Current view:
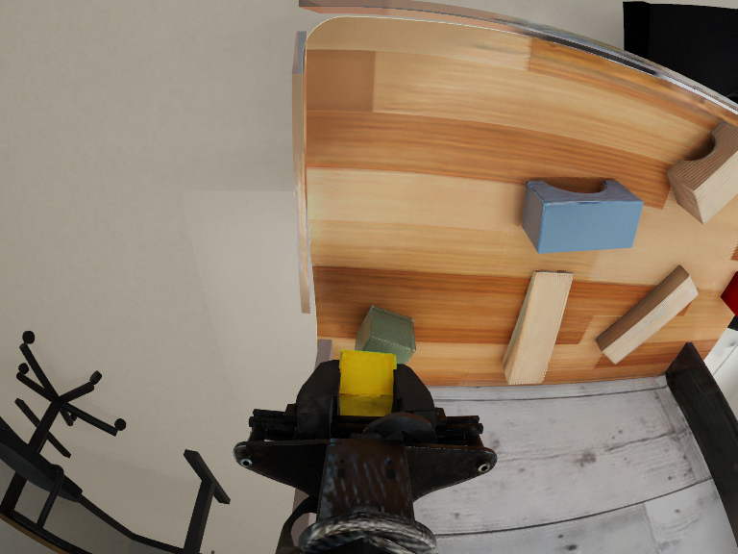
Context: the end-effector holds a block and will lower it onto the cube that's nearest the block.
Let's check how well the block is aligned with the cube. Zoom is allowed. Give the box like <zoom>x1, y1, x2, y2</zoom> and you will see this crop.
<zoom>250, 240, 460, 450</zoom>
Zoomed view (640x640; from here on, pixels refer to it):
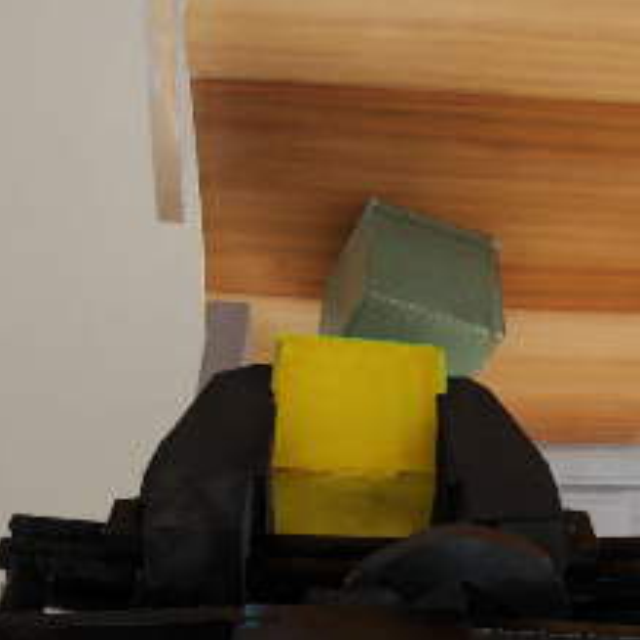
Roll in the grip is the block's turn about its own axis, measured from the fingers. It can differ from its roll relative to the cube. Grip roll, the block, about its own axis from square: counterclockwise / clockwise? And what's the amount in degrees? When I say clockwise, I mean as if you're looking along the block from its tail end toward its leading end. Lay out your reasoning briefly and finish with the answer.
Across its leading end, its midline runs from (270, 382) to (431, 396)
Square in the fingers, that would run from (270, 387) to (432, 391)
So it's rolled about 5° clockwise
Final answer: Clockwise, 5°
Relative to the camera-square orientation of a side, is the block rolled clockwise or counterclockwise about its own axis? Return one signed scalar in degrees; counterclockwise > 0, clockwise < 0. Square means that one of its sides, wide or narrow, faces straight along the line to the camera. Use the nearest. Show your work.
Across its leading end, its midline runs from (270, 382) to (431, 396)
Square to the camera, that would run from (270, 388) to (432, 391)
So it's rolled about 6° clockwise
Final answer: -6
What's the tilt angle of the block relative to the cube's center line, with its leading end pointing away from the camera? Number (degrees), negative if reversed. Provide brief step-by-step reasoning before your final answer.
Leading end at (351, 390)
20 mm back along its center line: (350, 481)
If it were straight, that would be at (347, 481)
The difference has a component of 0.6 px away from the camera
At about 3.49 px/mm, that's 0.6 / 3.49 = 0.2 mm
Its tail end leans asin(0.2 / 20) = 1° that way, so its leading end points towards the camera
Final answer: -1
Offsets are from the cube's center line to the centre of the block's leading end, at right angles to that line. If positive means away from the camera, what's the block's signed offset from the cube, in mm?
-16.4 mm
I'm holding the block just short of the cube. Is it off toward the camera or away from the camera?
It's off toward the camera.
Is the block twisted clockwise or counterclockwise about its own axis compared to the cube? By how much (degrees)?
Counterclockwise, 16°
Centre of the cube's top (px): (407, 362)
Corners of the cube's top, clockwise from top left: (366, 293), (508, 336), (444, 423), (311, 385)
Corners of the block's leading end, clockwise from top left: (276, 327), (445, 342), (419, 444), (265, 432)
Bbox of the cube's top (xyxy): [311, 293, 508, 423]
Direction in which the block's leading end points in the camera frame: [0.01, -0.59, 0.81]
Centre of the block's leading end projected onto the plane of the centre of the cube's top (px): (355, 304)
